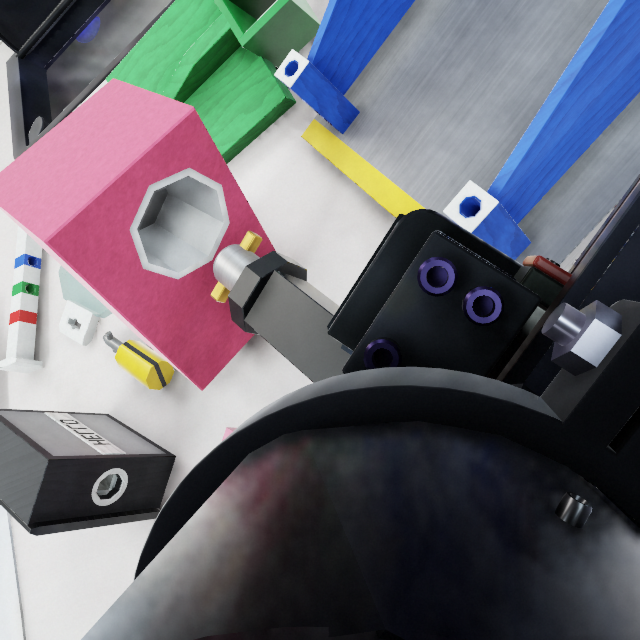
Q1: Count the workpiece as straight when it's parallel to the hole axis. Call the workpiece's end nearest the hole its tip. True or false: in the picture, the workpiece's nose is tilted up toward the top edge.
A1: True
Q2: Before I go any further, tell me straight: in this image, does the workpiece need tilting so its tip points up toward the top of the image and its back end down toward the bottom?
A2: No
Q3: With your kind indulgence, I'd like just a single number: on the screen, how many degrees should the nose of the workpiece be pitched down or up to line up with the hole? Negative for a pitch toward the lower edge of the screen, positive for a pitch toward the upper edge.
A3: -6.7°
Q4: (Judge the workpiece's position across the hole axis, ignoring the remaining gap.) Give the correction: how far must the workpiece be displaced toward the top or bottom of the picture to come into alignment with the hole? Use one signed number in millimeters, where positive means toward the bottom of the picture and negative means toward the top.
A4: -3 mm
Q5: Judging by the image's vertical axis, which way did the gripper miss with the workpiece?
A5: Down
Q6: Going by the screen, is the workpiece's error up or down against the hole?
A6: The error is down on the screen.
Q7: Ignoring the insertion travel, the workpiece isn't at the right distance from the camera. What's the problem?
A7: It's too far from the camera.
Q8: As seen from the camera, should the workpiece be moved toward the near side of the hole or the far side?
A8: near
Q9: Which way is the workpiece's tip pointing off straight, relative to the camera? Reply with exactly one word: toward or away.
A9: toward
